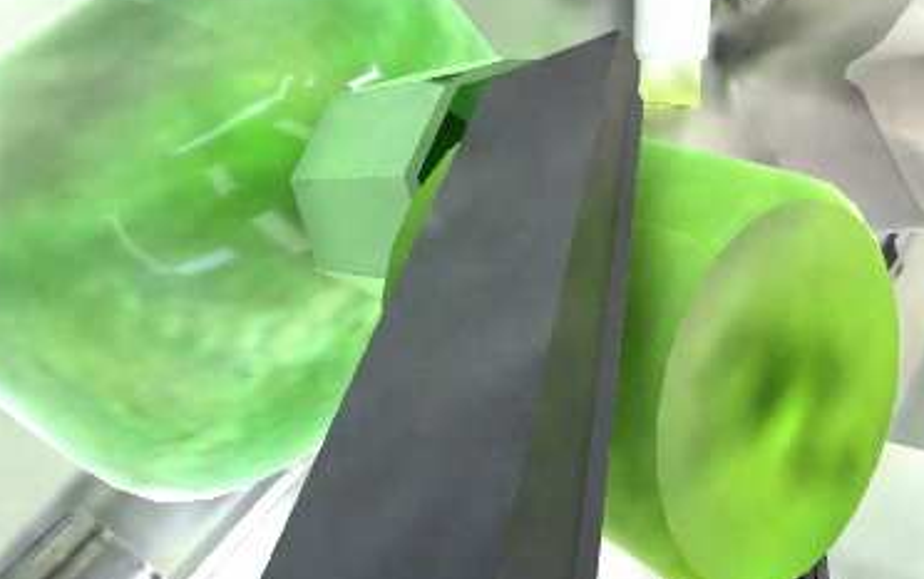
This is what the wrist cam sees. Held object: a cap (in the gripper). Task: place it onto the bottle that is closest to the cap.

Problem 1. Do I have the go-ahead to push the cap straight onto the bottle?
Not yet. Tilt the cap's rear end 6° toward the top of the picture and 2° to the near side, pivoting on its leading end. Shift the cap 10 mm toward the top of the picture and 3 mm to the far side. Then guide it straight on.

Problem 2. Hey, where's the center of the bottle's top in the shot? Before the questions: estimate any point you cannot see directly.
(530, 185)

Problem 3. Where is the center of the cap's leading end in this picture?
(539, 283)

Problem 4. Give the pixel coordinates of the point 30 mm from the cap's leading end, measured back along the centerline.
(769, 352)

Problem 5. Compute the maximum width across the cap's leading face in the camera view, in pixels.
372 px

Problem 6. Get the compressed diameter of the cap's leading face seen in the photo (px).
280 px

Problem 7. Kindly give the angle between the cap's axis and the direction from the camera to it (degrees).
40°

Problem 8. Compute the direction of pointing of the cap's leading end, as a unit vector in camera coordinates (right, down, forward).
[-0.70, -0.07, 0.71]

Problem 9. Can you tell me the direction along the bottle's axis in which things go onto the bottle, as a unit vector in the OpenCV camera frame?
[-0.68, 0.04, 0.73]

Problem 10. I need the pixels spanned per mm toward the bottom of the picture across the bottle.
8.9

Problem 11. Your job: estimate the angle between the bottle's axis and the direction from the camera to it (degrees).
36°

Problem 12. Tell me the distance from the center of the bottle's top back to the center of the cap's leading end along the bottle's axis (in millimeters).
7 mm

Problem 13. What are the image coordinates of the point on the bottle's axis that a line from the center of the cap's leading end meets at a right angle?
(571, 185)

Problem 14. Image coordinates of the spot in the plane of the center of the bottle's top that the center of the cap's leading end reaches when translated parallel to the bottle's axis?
(498, 278)

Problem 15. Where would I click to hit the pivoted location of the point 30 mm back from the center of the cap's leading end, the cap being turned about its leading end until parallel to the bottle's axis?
(764, 311)
